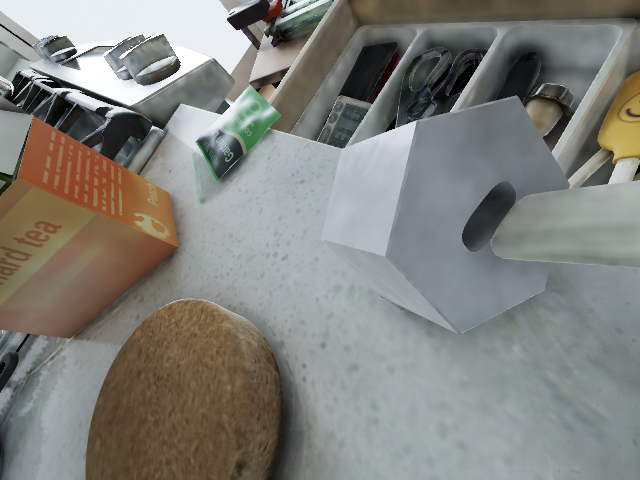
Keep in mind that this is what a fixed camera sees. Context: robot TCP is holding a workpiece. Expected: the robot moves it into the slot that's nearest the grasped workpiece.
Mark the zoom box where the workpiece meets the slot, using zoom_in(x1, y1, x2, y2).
zoom_in(380, 100, 640, 360)
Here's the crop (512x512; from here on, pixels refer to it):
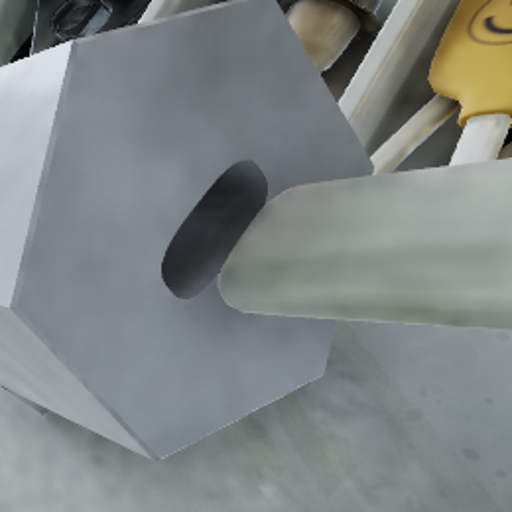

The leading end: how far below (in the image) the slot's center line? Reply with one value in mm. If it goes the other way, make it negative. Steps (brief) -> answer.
Leading end at [250, 248], slot at [216, 228]
Gap along the axis ≈ 7.5 mm
Pushed straight in, it lands at [200, 244]
Its miss has a component of 16.9 px down in the image
Scale that way ≈ 7.7 px/mm
Offset = 16.9 / 7.7 = 2.2 mm
So: 2.2

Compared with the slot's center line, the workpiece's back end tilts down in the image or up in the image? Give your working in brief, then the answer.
Leading end at [250, 248]
10 mm back along its center line: [334, 245]
If it were straight, that would be at [335, 254]
The difference has a component of 8.7 px up in the image
At about 9.6 px/mm, that's 8.7 / 9.6 = 0.9 mm
Its back end leans asin(0.9 / 10) = 5° that way, so its leading end points down in the image
So: Up

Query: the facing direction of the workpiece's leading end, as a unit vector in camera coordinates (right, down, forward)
[-0.33, -0.01, 0.94]

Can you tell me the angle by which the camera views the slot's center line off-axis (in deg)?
48°
